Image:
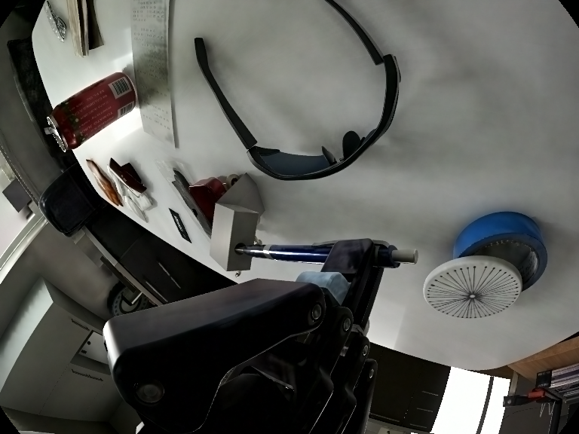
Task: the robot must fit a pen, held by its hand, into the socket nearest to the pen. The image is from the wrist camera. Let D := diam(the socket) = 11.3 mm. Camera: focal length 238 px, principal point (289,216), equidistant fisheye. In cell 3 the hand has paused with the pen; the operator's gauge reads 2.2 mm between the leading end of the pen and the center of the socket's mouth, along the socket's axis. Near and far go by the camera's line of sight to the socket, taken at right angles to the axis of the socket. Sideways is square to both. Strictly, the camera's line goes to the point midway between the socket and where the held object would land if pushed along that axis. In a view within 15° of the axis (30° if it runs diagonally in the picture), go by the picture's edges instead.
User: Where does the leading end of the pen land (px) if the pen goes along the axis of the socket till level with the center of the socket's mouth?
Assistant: (234,248)

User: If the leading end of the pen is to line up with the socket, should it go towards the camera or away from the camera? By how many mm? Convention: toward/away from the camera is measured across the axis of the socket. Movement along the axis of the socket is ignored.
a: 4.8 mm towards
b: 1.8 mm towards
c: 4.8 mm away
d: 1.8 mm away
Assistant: c

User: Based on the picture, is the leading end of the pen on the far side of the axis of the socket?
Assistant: No

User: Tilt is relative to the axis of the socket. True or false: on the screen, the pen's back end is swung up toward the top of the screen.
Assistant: True

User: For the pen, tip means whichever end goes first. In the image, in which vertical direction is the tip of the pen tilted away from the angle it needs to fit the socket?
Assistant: Down

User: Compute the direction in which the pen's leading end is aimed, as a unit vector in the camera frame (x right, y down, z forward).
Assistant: [-0.69, 0.07, 0.72]

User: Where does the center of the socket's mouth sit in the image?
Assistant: (240,248)

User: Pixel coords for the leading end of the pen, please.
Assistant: (236,249)

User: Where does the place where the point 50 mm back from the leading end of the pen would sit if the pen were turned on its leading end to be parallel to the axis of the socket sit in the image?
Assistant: (267,271)

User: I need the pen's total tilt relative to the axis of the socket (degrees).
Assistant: 16°
